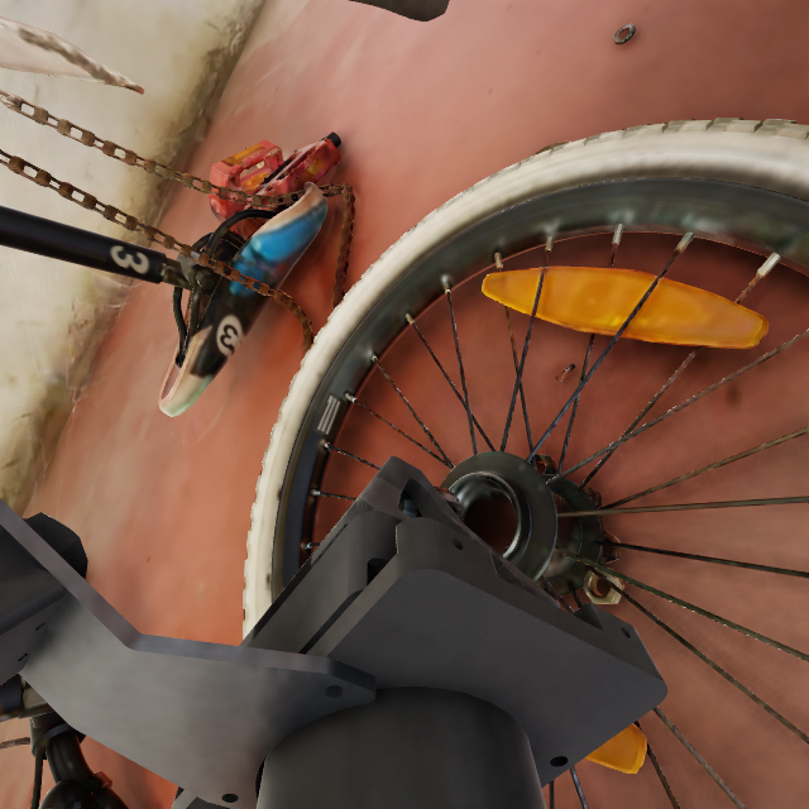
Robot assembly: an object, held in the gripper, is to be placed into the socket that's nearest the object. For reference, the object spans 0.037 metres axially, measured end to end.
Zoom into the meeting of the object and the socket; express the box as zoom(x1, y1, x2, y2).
zoom(340, 430, 530, 620)
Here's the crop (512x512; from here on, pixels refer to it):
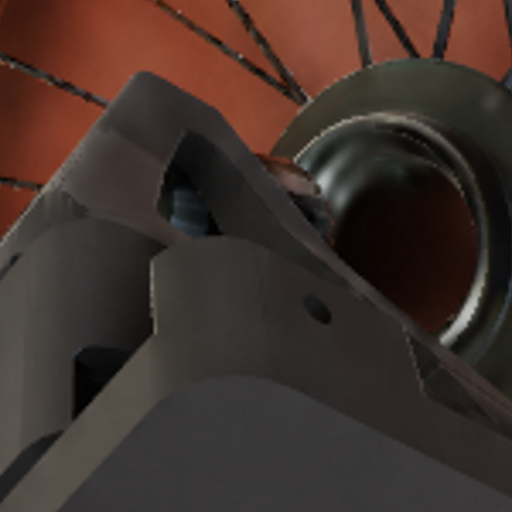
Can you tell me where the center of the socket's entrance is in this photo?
(367, 243)
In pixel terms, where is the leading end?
(280, 239)
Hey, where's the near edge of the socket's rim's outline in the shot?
(471, 263)
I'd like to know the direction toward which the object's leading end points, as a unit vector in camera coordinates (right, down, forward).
[0.73, 0.27, 0.63]
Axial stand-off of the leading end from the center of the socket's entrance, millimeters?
2.9 mm
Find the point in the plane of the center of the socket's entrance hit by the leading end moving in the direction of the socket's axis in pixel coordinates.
(291, 241)
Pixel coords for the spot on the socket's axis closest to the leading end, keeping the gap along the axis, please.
(356, 241)
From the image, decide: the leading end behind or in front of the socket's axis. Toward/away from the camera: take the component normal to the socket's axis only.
Behind
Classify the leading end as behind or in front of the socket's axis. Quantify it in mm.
13.4 mm behind
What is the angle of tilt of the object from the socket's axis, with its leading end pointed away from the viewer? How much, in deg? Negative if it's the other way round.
-7
